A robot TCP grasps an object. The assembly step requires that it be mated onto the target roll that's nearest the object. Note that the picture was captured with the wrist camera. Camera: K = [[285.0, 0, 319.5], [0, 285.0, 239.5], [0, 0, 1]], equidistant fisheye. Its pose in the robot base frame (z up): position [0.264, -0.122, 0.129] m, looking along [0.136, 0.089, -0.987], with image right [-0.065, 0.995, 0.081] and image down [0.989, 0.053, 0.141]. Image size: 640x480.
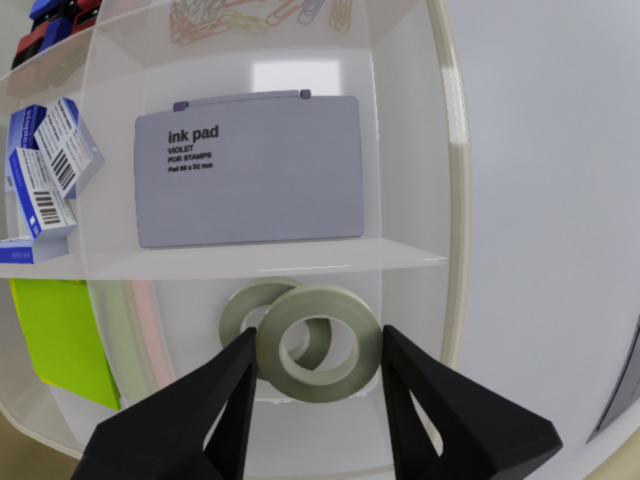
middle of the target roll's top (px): (274, 336)
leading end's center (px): (319, 341)
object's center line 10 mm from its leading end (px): (319, 352)
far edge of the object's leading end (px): (317, 391)
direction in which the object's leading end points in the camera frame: [-0.01, -0.07, 1.00]
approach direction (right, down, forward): [-0.08, -0.14, 0.99]
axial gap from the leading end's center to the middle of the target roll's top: 7 mm
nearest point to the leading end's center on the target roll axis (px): (273, 344)
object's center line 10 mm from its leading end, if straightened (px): (320, 353)
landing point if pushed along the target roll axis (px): (317, 334)
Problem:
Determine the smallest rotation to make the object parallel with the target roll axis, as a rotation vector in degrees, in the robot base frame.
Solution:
[-4, 4, 0]
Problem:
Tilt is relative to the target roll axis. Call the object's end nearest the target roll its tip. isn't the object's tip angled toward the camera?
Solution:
no
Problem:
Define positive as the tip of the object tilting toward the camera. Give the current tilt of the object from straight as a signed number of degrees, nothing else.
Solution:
-4
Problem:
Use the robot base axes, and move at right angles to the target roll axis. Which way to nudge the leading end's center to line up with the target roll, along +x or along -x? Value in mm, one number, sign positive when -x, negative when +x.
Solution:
-2
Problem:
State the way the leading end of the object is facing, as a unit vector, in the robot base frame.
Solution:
[0.07, 0.07, -1.00]
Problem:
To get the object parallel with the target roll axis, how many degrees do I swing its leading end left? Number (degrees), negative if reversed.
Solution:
4
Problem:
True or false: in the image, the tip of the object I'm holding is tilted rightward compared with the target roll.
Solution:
True
